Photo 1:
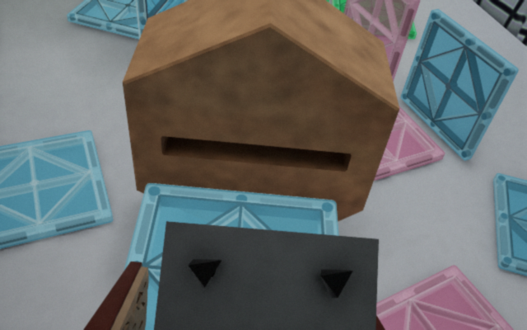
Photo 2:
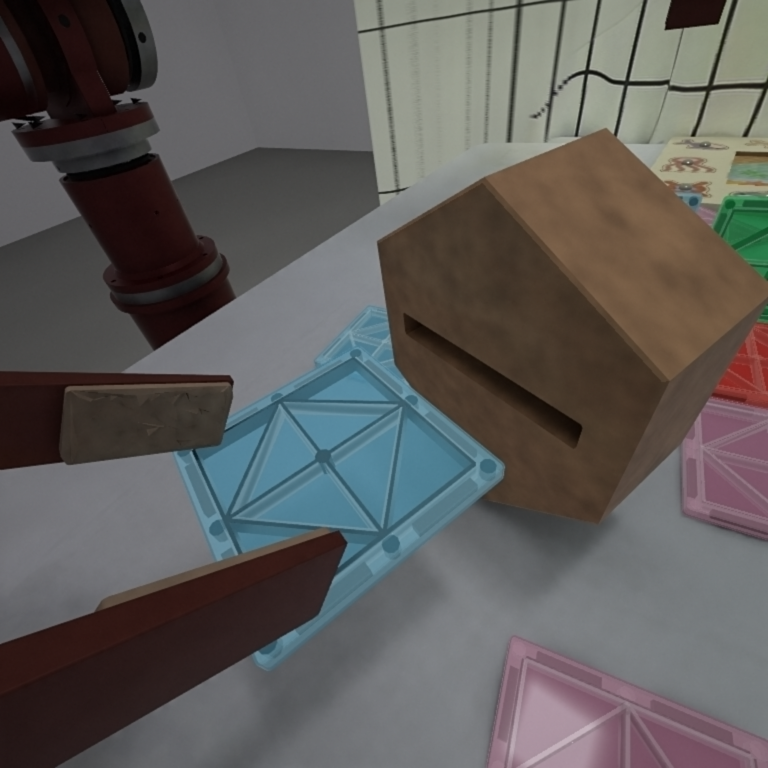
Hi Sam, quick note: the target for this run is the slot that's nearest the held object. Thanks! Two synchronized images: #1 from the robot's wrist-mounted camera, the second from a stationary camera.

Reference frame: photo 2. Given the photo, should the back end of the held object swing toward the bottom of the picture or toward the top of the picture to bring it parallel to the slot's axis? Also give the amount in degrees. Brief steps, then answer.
Leading end at (419, 399)
50 mm back along its center line: (288, 486)
If it were straight, that would be at (286, 483)
The difference has a component of 3.4 px toward the bottom of the picture
At about 3.44 px/mm, that's 3.4 / 3.44 = 1.0 mm
Its back end leans asin(1.0 / 50) = 1° that way, so its leading end points toward the top of the picture
Answer: Up, 1°
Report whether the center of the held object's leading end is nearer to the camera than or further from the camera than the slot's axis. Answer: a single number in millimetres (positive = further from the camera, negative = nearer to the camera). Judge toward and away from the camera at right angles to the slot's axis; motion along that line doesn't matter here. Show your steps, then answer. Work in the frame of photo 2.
Photo 2: leading end at (419, 399), slot at (475, 369)
Photo 1: leading end at (241, 195), slot at (255, 154)
Let g be the gap along the axis, d the offset away from photo 2's camera, and s the offset downward in photo 2
s ≈ -1.7 mm
In photo 2 it looks 20.4 mm out along the axis: 0.84 g + 0.54 d = 20.4
In photo 1 it looks -4.4 mm across the axis (right is positive): -0.64 d + 0.77 s = -4.4
Solving: g = 21.2 mm, d = 4.8 mm
Answer: 4.8
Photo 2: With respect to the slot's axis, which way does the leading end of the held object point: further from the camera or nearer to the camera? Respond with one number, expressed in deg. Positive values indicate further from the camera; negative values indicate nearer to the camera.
-1
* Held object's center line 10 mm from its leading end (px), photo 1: (240, 215)
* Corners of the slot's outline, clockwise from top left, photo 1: (160, 135), (351, 153), (346, 171), (162, 155)
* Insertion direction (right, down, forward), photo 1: [0.04, -0.71, 0.71]
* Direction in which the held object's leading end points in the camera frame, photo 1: [0.03, -0.72, 0.69]
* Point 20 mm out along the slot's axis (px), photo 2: (430, 398)
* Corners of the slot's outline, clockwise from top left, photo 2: (402, 311), (583, 425), (575, 450), (405, 334)
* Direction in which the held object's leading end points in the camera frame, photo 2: [0.80, -0.50, 0.34]
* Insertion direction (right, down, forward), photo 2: [0.81, -0.47, 0.35]
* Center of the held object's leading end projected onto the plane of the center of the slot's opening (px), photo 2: (466, 370)
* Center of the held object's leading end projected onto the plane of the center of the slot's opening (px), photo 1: (245, 158)
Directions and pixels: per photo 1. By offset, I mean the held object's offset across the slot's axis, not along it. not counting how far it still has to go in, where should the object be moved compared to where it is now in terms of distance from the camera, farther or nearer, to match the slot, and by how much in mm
nearer, 2.8 mm
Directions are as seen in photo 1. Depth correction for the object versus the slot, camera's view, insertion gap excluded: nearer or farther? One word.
nearer
